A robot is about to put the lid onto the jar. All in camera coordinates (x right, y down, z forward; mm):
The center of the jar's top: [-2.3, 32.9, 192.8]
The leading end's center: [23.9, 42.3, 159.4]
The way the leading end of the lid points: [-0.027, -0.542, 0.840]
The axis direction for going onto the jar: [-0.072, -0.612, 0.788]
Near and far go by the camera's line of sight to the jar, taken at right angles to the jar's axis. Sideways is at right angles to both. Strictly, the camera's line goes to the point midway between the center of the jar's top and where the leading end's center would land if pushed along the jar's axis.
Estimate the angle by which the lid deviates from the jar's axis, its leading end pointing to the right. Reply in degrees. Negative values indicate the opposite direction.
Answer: 2

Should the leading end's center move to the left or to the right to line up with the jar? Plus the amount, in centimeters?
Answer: Left, 2.54 cm

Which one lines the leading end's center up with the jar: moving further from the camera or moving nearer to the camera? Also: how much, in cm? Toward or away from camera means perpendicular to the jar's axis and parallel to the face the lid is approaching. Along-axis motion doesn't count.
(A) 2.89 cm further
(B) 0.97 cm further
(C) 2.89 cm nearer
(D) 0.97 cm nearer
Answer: B

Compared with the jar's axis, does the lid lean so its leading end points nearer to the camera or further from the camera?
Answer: Further
